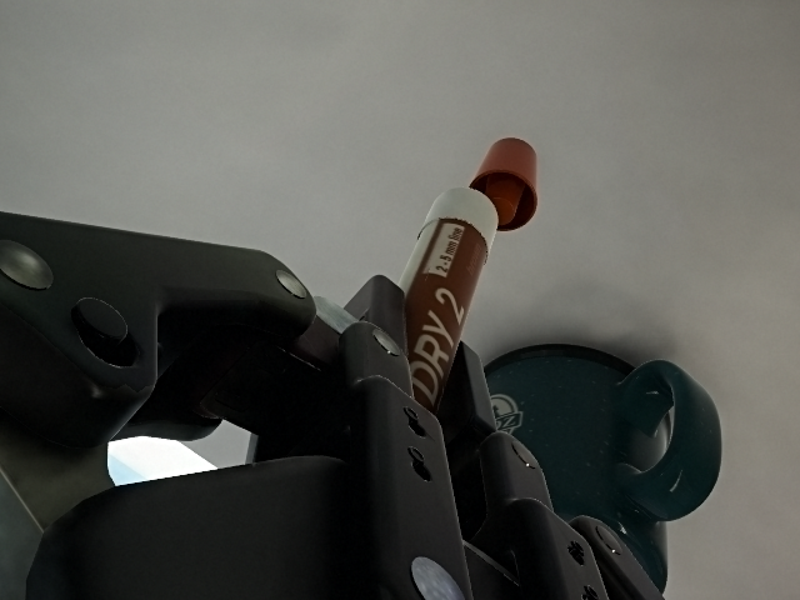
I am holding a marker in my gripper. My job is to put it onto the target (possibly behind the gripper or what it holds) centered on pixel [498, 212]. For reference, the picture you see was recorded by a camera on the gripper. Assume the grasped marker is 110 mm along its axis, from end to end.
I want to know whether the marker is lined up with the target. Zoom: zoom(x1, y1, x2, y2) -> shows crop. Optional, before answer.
zoom(390, 150, 550, 310)
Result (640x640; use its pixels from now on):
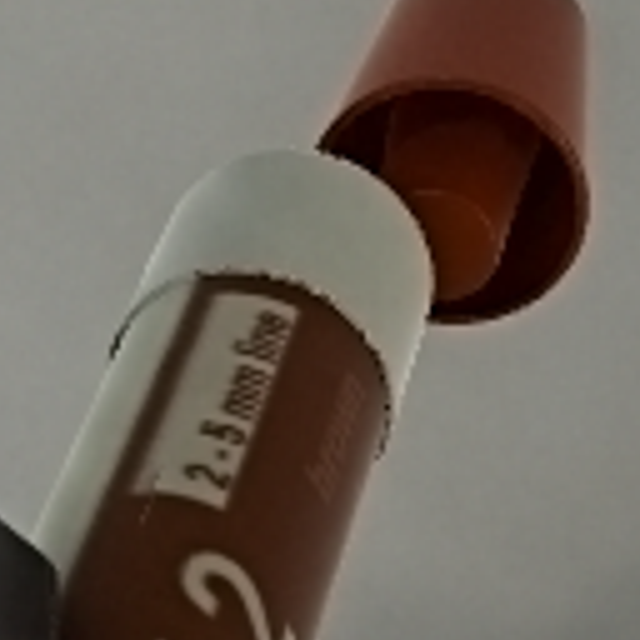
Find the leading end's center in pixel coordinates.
[298, 265]
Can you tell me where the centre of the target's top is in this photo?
[434, 248]
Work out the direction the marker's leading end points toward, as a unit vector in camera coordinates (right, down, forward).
[0.24, -0.56, 0.79]
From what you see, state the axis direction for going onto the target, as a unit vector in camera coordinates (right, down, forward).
[0.22, -0.60, 0.77]
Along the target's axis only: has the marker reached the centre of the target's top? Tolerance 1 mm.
No
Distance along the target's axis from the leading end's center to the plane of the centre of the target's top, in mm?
4.1 mm
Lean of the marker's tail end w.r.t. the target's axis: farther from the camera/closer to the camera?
Closer
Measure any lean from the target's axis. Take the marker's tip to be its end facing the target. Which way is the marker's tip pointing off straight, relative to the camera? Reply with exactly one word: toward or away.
away
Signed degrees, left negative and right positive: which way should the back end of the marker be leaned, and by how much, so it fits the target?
+2°
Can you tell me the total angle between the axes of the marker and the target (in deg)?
3°
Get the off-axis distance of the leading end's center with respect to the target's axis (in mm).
8.3 mm
